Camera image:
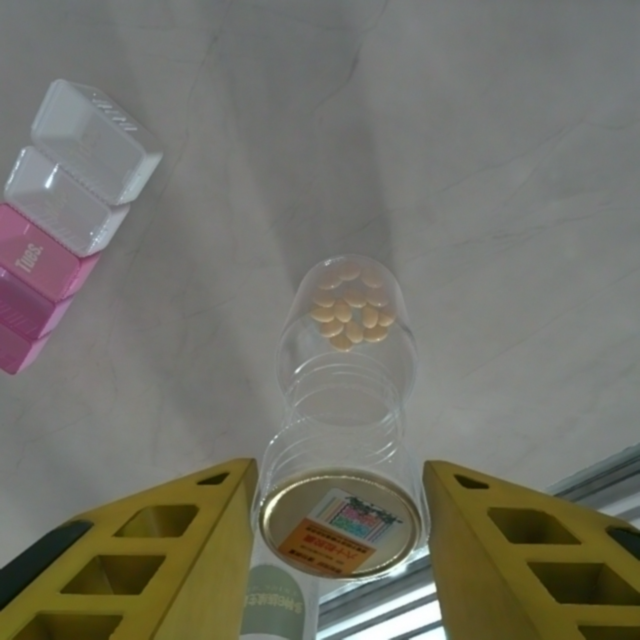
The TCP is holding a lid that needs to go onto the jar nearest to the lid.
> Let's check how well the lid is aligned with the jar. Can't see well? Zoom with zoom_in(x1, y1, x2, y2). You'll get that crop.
zoom_in(210, 360, 440, 590)
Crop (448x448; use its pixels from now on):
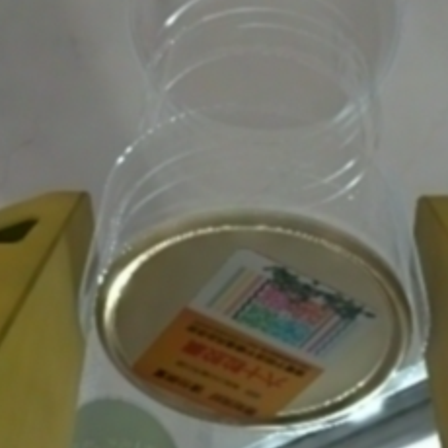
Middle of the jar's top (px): [256, 142]
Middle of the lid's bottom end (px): [253, 223]
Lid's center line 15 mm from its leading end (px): [251, 331]
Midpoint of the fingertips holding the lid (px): [250, 222]
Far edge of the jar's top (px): [251, 229]
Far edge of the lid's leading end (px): [247, 325]
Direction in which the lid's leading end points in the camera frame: [0.06, -0.43, 0.90]
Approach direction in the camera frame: [0.09, -0.42, 0.90]
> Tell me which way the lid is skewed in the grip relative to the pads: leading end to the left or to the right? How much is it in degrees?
Right, 1°
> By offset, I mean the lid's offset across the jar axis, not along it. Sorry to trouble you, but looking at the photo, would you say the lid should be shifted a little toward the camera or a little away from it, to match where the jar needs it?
toward
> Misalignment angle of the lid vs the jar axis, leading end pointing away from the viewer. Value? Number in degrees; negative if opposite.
0
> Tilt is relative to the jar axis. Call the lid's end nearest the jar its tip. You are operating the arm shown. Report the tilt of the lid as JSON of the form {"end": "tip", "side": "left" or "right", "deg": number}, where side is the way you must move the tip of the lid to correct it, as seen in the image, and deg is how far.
{"end": "tip", "side": "right", "deg": 2}
